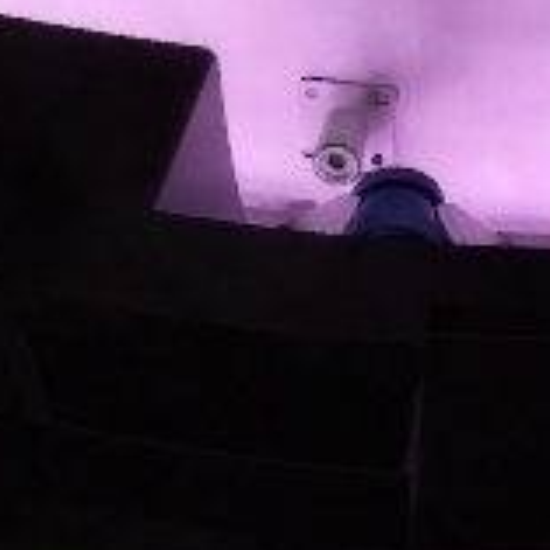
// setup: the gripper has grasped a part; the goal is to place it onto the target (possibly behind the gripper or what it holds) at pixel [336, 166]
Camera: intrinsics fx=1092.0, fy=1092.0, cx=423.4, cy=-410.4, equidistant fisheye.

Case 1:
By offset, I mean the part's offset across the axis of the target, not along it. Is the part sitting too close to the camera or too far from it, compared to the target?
Too close

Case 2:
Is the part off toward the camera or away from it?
toward

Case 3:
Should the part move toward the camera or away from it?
away

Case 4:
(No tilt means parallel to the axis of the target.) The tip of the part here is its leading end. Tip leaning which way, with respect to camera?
Toward the camera.

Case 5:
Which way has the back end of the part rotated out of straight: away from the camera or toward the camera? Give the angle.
Away from the camera, 8°

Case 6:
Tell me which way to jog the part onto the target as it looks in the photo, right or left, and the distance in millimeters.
Left, 10 millimeters

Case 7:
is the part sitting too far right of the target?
yes

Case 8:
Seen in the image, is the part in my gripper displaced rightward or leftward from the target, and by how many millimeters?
Rightward, 10 mm
